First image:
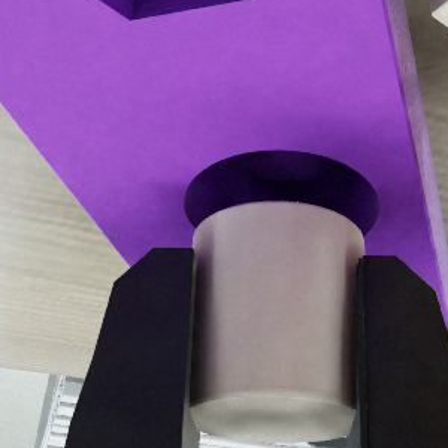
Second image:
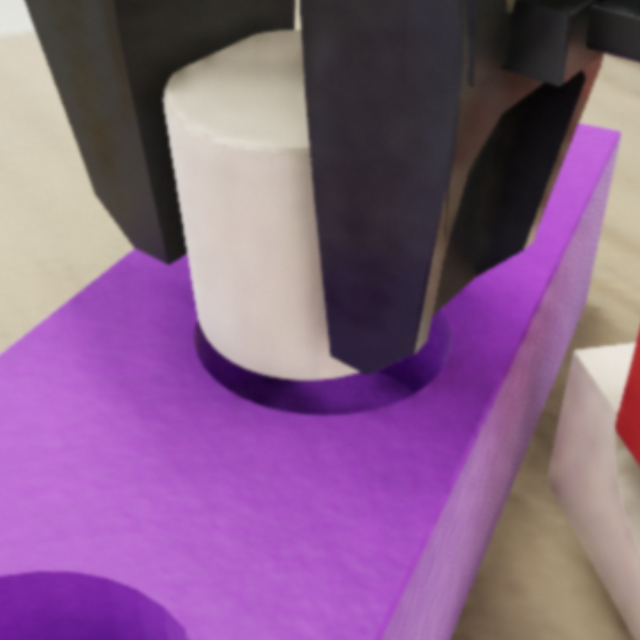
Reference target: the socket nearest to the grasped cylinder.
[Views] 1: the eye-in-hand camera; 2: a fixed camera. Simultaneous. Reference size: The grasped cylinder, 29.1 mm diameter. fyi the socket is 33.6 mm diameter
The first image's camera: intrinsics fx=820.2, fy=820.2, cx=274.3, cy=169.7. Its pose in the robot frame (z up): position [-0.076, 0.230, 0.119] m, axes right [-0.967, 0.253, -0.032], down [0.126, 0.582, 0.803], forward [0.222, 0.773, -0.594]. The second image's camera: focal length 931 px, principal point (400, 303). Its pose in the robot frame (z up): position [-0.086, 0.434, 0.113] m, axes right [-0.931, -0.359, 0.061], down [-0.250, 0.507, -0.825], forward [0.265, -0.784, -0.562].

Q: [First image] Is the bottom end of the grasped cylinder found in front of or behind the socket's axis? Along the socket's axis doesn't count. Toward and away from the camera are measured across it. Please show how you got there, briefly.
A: The first image: leading end at (278, 240), socket at (281, 209)
The second image: leading end at (314, 304), socket at (324, 330)
Let g be the gap along the axis, d the offset away from the first image's camera, and s the offset to the right in the first image
s ≈ -0.3 mm
In the first image it looks 5.1 mm out along the axis: 0.83 g + 0.56 d = 5.1
In the second image it looks 3.3 mm out along the axis: 0.81 g - 0.45 d - 0.38 s = 3.3
Solving: g = 4.9 mm, d = 1.8 mm
Final answer: Behind

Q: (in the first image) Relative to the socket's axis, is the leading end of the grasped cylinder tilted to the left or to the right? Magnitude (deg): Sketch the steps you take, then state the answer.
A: Leading end at (278, 240)
30 mm back along its center line: (274, 417)
If it were straight, that would be at (272, 411)
The difference has a component of 2.1 px to the right
At about 6.65 px/mm, that's 2.1 / 6.65 = 0.3 mm
Its tail end leans asin(0.3 / 30) = 1° that way, so its leading end points to the left
Final answer: Left, 1°

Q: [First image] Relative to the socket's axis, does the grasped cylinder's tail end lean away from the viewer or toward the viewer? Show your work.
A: If it were straight, the grasped cylinder would be seen about 58° from end-on
It's seen about 64° from end-on
Its tail end leans 64 - 58 = 6° away from the viewer, so its leading end points toward the viewer
Final answer: Away
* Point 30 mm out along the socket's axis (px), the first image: (275, 375)
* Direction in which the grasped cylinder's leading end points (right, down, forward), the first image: [0.02, -0.86, 0.52]
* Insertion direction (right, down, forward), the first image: [0.03, -0.80, 0.59]
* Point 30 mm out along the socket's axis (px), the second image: (328, 116)
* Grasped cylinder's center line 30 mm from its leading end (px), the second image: (301, 87)
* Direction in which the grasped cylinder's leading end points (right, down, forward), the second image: [-0.01, 0.78, 0.63]
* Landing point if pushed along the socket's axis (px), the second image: (313, 335)
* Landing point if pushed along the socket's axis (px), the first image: (279, 215)

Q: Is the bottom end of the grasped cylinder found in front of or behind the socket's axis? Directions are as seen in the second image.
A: In front
